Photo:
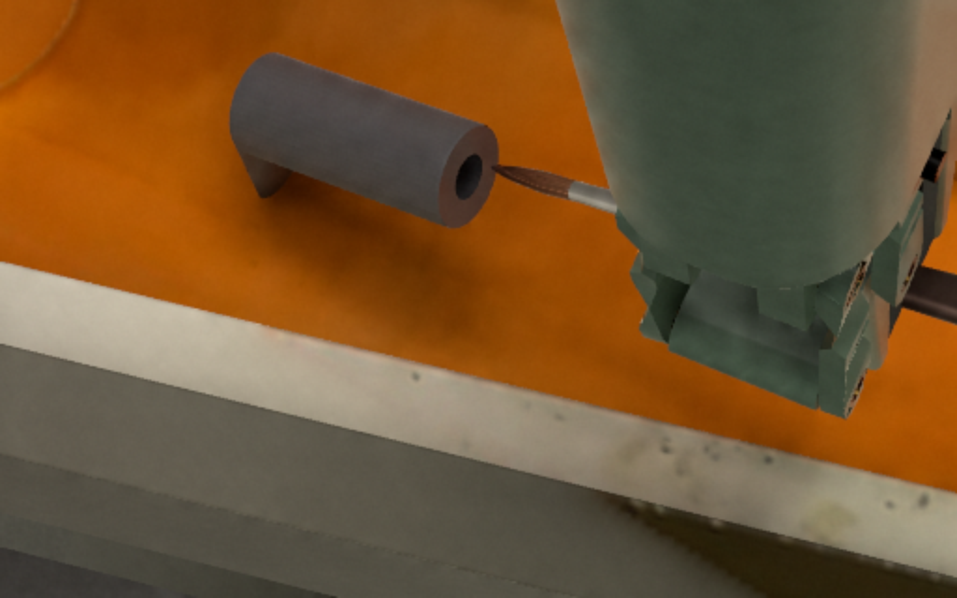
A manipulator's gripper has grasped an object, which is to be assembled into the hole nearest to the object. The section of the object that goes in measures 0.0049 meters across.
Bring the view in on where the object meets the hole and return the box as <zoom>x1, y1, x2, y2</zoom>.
<zoom>430, 40, 680, 290</zoom>
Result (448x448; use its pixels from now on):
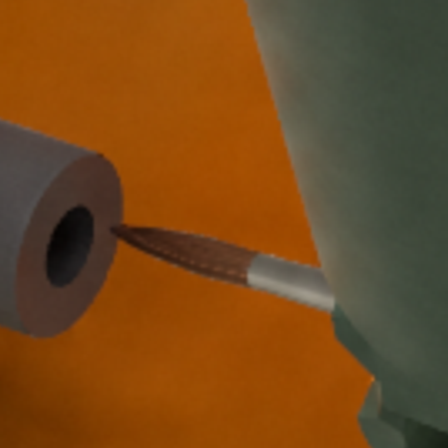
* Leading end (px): (111, 229)
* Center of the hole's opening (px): (69, 246)
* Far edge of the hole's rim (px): (89, 253)
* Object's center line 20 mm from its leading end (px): (269, 274)
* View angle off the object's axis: 57.0°
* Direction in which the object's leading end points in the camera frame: [-0.80, -0.26, 0.54]
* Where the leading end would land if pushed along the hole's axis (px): (97, 224)
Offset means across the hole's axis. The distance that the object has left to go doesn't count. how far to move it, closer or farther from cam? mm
closer, 3.9 mm
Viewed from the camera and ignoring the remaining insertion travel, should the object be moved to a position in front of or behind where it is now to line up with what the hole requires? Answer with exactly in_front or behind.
in_front
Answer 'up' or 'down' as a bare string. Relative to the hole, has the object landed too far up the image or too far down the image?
up
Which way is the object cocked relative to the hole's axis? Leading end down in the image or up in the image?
Down
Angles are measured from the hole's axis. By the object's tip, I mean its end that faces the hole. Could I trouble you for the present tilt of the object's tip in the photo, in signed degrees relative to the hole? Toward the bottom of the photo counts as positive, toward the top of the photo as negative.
+3.0°
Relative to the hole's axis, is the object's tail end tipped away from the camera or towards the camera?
Towards
